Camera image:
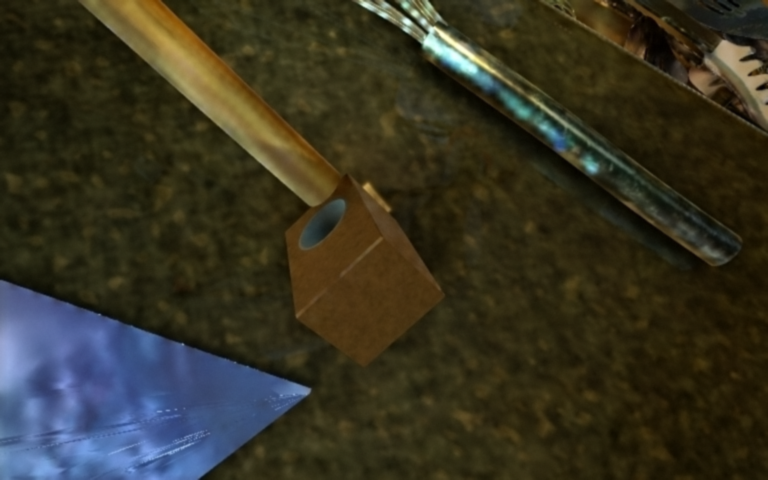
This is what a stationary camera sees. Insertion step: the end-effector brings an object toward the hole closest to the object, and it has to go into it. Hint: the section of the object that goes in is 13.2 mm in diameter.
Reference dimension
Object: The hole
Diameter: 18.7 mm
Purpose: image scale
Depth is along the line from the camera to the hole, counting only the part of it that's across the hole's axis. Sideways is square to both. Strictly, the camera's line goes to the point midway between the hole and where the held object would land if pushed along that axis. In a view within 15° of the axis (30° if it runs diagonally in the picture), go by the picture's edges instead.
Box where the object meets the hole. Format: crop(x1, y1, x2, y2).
crop(230, 60, 460, 290)
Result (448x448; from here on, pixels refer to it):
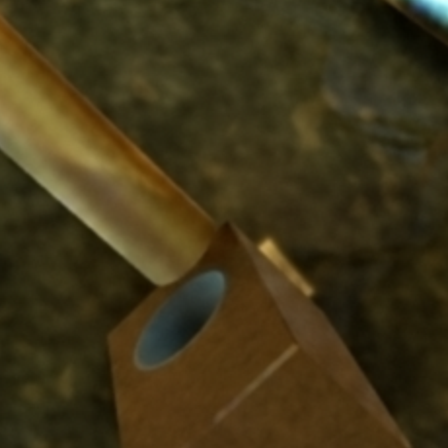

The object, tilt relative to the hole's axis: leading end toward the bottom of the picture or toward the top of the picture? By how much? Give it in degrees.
0°

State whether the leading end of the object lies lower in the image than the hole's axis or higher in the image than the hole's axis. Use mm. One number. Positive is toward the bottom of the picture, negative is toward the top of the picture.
-7.8

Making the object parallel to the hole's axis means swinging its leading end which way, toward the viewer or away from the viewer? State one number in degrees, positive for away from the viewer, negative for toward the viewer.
-1

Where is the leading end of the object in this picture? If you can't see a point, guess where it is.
(189, 257)

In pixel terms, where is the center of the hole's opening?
(180, 318)

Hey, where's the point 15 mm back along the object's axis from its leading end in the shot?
(116, 190)

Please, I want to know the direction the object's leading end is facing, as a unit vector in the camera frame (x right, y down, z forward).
[0.64, 0.59, 0.49]

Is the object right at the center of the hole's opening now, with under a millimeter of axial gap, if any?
No

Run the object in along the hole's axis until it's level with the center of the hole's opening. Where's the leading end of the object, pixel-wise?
(211, 278)

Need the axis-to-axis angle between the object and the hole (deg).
1
